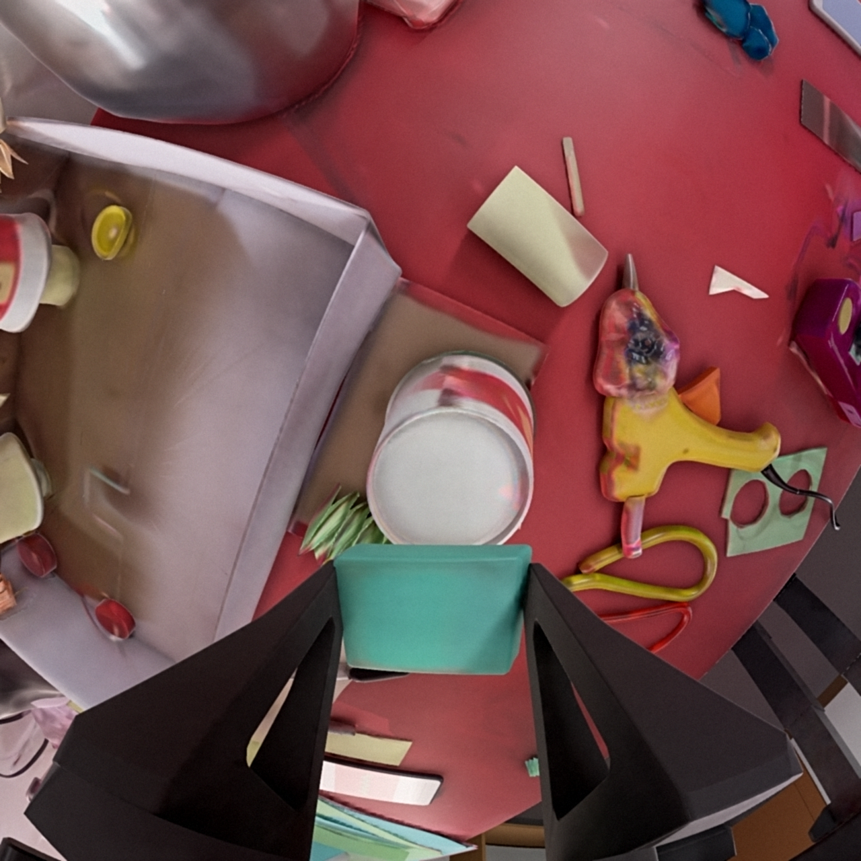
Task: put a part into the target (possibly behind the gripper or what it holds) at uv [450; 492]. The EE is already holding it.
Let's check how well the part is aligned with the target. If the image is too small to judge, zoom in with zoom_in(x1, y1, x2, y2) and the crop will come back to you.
zoom_in(250, 350, 630, 730)
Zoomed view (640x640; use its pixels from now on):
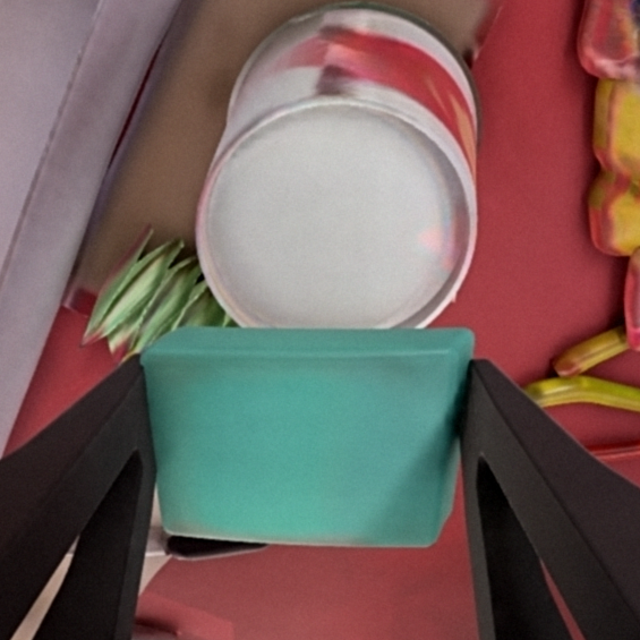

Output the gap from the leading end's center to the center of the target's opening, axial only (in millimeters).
29.9 mm

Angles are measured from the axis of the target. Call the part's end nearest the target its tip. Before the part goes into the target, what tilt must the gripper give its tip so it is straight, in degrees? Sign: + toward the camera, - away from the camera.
+2°

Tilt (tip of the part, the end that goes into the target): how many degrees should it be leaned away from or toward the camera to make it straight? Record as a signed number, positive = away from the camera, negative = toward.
-2°

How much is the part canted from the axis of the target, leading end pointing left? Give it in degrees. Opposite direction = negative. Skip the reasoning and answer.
0

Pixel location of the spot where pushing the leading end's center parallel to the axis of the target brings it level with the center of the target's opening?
[323, 335]

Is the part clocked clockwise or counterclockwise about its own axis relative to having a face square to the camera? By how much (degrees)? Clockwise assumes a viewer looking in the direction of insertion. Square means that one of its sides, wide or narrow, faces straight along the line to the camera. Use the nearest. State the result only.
Counterclockwise, 1 degree

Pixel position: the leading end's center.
[320, 432]

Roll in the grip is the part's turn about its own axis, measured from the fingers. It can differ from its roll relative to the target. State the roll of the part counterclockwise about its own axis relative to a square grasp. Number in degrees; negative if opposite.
1

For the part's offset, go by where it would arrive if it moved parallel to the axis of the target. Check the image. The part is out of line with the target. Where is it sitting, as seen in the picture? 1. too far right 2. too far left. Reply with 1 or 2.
2

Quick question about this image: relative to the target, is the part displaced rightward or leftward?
It's displaced leftward.

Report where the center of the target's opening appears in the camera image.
[337, 239]

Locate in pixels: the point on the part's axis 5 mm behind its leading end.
[320, 451]

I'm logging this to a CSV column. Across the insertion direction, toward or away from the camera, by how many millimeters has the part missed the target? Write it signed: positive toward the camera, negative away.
-21.0

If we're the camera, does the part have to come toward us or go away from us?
toward us

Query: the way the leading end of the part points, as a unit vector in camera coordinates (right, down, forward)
[0.03, -0.25, 0.97]
